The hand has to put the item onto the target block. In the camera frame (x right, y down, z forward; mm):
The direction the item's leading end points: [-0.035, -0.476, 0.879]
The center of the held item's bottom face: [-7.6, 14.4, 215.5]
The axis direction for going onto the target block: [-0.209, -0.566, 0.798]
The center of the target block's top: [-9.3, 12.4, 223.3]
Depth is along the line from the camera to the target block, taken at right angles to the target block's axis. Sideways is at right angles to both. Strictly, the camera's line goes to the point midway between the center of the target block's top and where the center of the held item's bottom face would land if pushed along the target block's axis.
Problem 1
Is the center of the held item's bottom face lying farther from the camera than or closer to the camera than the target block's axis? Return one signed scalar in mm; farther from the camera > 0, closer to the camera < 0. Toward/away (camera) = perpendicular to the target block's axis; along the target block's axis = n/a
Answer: -2.8

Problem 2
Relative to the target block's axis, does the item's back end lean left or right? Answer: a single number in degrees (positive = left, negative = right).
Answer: 8

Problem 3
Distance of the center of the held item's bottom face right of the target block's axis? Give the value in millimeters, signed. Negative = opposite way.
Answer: 0.7

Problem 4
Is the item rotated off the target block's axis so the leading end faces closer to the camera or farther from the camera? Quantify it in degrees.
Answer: farther, 9 degrees
